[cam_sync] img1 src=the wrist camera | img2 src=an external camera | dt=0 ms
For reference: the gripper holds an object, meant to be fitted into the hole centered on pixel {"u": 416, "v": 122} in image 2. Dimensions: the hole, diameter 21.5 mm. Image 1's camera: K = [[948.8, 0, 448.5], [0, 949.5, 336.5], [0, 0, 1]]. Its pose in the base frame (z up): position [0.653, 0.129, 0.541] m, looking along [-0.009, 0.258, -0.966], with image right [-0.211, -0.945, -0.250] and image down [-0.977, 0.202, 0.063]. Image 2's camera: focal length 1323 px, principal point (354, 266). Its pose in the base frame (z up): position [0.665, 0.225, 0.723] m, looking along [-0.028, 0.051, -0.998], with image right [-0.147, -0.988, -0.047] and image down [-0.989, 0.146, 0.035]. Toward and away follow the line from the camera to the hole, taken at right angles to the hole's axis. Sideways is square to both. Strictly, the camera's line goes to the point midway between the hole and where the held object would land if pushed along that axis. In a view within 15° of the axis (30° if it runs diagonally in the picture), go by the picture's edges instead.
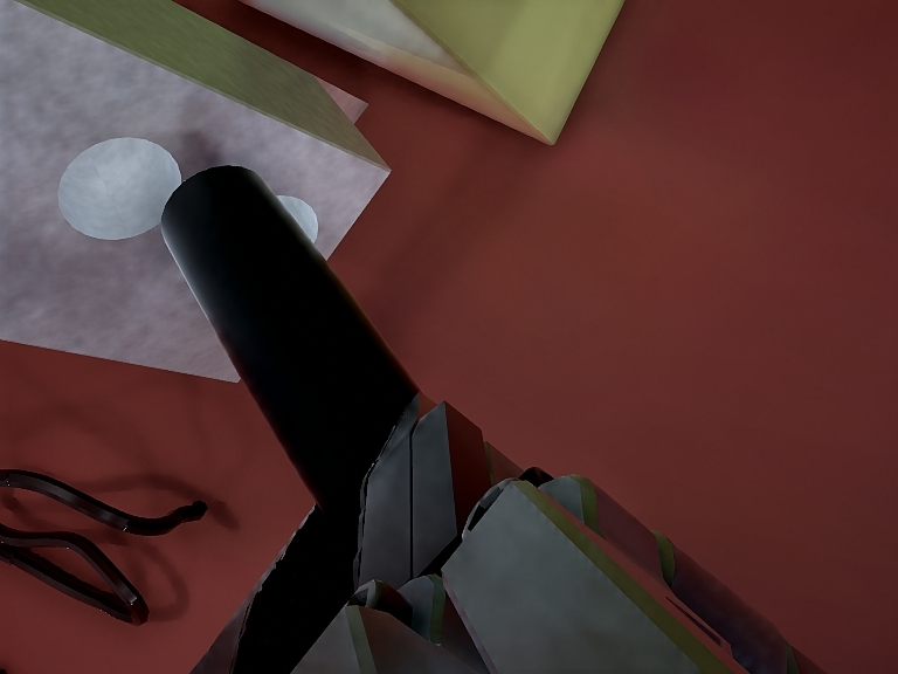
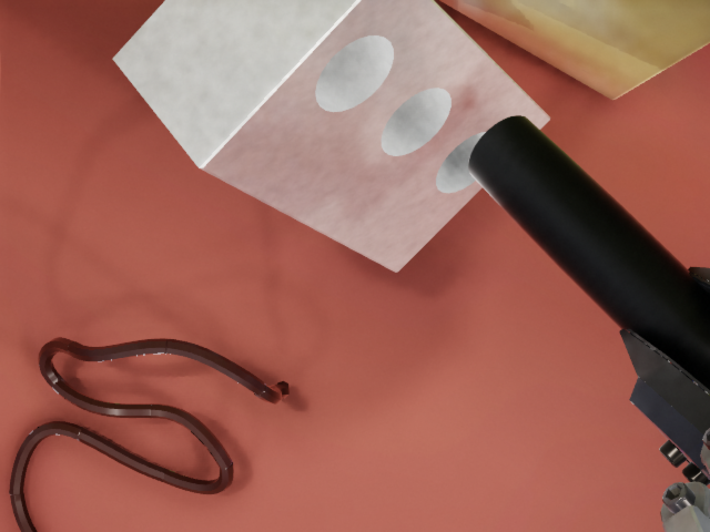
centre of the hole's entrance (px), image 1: (121, 190)
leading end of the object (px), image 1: (216, 212)
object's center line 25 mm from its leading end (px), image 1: (276, 303)
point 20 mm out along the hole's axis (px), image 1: (156, 258)
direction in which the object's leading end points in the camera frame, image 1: [-0.51, -0.64, 0.57]
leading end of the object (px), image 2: (497, 145)
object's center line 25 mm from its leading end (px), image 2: (564, 210)
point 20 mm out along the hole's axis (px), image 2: (464, 173)
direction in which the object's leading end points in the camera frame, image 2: [-0.58, -0.66, 0.47]
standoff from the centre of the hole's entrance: 17 mm
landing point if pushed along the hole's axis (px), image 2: (455, 102)
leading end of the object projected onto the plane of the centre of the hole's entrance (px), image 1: (182, 157)
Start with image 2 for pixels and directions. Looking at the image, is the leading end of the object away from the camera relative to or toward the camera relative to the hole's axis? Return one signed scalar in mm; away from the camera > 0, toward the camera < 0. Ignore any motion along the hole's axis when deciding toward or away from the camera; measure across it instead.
6
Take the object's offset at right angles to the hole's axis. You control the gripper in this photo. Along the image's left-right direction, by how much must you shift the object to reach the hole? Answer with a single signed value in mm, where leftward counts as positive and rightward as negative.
+11 mm
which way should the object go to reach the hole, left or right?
left
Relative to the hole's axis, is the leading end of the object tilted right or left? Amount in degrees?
left, 1°
